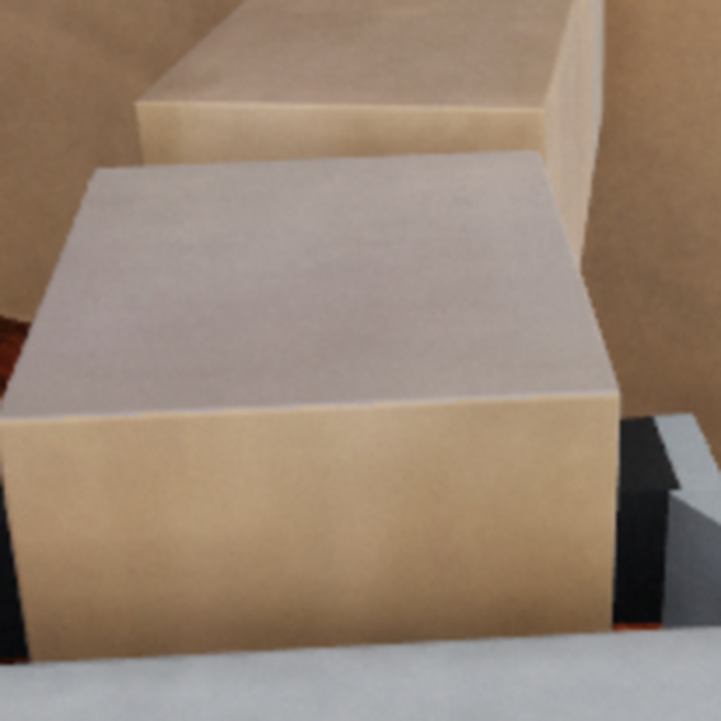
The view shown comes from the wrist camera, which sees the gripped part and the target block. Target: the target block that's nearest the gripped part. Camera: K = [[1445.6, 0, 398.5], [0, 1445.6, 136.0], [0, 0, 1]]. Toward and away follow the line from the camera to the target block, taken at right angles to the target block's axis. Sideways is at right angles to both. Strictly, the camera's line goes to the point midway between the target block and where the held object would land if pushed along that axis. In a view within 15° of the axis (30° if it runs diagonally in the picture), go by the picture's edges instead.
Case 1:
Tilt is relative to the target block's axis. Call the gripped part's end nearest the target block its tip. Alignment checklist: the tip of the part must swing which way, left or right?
right

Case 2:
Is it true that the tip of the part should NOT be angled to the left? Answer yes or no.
yes

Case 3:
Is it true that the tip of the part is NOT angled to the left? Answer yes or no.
no

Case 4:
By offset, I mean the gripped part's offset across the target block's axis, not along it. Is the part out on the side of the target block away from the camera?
Yes

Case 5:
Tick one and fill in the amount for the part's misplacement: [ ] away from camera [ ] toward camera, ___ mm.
Away from camera, 3.6 mm
